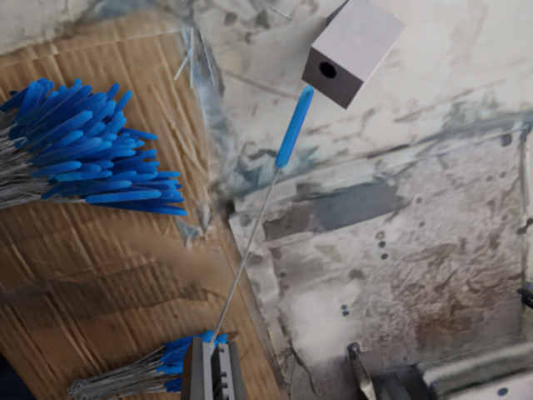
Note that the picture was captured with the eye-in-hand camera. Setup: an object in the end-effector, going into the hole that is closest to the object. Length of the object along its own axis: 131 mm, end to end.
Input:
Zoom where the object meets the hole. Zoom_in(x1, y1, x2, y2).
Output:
zoom_in(260, 50, 360, 150)
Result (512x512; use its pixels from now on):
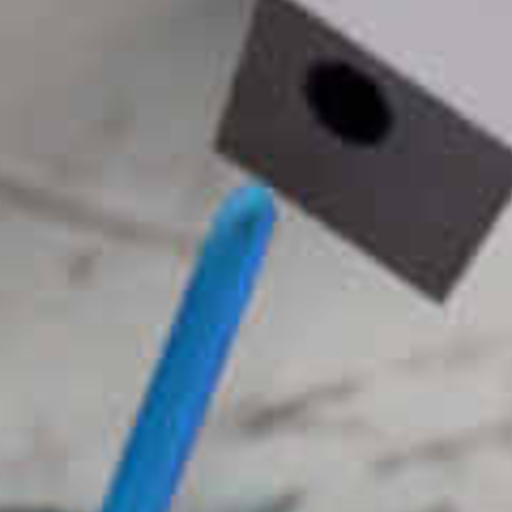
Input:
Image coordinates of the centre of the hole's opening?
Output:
(347, 103)
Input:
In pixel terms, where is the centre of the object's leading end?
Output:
(257, 191)
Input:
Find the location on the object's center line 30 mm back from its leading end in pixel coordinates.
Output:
(152, 464)
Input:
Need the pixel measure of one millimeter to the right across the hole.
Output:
10.5
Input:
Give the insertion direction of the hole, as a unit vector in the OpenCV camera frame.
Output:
[0.59, -0.78, 0.23]
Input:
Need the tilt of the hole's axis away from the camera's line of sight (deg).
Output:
52.6°
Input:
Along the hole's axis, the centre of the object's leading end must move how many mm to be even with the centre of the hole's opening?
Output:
12.1 mm
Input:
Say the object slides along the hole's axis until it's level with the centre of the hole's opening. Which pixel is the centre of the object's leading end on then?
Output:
(326, 105)
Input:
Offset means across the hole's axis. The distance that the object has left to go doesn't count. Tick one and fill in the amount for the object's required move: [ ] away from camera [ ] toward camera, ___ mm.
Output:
Toward camera, 2.3 mm
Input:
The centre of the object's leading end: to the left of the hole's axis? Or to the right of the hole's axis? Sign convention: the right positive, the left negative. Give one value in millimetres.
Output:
-1.5
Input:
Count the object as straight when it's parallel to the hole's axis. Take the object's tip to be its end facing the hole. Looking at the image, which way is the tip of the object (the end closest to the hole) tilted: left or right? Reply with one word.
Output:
left
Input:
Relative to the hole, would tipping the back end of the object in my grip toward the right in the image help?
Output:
No
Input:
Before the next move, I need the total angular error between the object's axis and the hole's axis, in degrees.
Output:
15.8°
